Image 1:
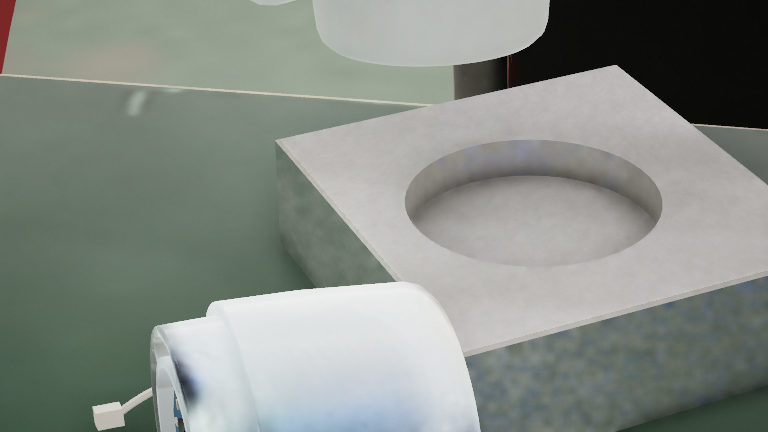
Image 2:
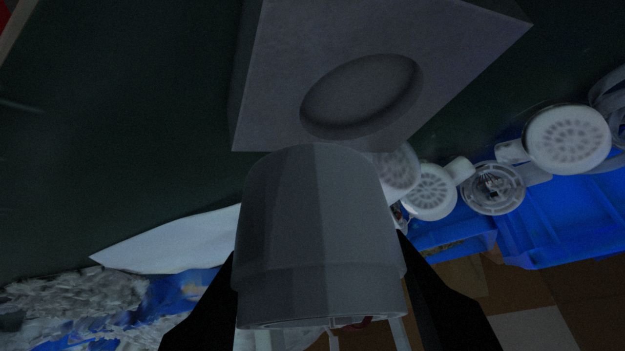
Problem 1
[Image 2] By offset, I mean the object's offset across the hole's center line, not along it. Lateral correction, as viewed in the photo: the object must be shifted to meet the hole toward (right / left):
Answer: Right
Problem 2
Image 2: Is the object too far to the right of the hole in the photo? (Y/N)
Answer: N
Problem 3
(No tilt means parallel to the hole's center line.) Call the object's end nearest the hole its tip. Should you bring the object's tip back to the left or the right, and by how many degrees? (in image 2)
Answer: The left, 6°
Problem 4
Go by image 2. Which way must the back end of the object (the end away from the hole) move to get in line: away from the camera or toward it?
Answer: Away from the camera
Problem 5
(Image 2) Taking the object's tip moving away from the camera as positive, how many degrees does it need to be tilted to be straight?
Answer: -8°
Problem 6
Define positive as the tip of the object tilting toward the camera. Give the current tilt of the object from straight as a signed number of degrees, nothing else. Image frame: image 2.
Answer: -8
